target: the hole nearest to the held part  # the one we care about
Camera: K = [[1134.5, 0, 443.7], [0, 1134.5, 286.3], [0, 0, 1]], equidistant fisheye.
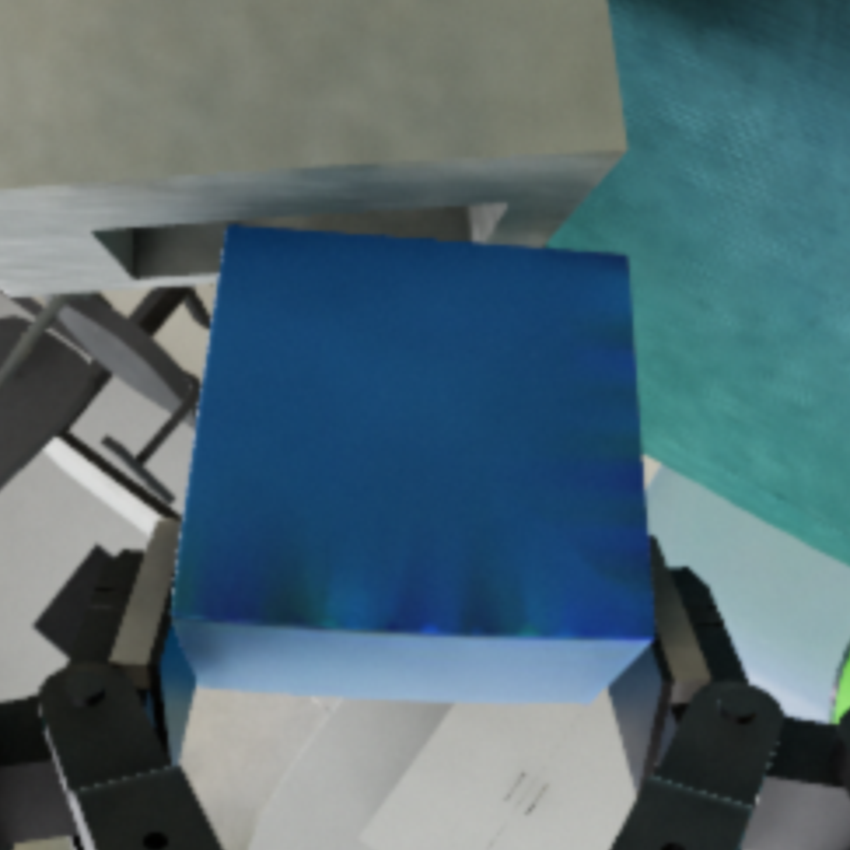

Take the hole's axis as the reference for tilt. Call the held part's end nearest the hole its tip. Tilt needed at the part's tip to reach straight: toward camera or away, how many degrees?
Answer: Toward, 24°
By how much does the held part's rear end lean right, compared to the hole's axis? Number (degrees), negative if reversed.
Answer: -6
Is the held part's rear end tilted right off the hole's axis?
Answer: No
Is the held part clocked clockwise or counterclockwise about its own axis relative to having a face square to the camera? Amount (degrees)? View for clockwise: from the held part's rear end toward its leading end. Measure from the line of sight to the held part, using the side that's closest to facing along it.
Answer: 5° clockwise
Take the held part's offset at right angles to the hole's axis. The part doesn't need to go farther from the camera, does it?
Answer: Yes, it does.
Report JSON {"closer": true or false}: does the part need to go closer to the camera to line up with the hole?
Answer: {"closer": false}
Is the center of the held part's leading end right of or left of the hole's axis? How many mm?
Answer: 19.4 mm right
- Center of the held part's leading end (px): [419, 304]
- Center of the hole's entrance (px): [302, 244]
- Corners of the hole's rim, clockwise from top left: [89, 230], [510, 202], [476, 256], [133, 279]
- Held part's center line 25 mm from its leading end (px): [416, 438]
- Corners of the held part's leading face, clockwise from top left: [226, 222], [630, 252], [579, 372], [235, 350]
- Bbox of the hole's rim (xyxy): [89, 202, 510, 279]
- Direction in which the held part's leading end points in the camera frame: [0.01, -0.83, 0.56]
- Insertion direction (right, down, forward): [-0.09, -0.98, 0.17]
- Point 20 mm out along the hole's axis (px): [309, 355]
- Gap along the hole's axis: 14.0 mm
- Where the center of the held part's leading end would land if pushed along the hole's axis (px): [412, 223]
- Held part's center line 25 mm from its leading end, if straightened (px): [432, 453]
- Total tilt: 25°
